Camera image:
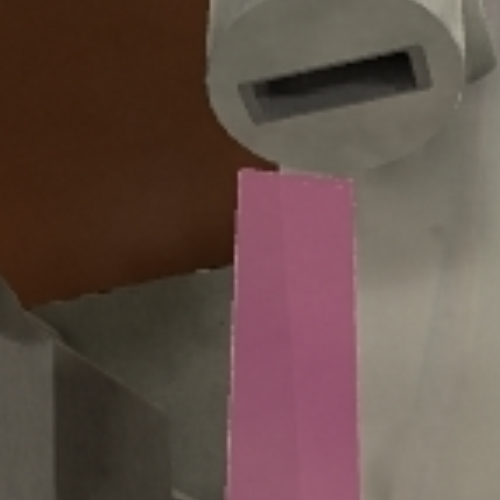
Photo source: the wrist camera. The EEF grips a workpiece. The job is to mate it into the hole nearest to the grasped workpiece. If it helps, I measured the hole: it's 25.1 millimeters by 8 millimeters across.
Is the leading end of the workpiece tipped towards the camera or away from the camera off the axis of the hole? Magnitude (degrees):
4 degrees away
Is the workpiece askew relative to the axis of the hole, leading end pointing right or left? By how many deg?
1 degree left
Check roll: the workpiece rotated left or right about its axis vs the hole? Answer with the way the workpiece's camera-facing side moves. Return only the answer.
right
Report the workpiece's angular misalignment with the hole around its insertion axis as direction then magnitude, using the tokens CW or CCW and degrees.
CW 26
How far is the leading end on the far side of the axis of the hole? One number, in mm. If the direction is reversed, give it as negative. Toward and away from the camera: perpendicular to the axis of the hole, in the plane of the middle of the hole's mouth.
15.0
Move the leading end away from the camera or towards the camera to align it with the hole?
towards
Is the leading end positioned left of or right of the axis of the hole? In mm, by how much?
6.1 mm left
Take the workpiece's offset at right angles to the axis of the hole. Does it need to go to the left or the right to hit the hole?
right
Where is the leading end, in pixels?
[296, 176]
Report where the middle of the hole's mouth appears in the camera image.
[334, 86]
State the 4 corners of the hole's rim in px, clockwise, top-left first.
[250, 84], [408, 49], [418, 87], [265, 119]
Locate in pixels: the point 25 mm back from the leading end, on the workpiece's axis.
[295, 294]
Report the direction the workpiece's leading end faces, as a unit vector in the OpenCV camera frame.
[0.03, -0.86, 0.50]
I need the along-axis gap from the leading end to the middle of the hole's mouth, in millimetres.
5.2
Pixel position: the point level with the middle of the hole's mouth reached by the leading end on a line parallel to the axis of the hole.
[296, 152]
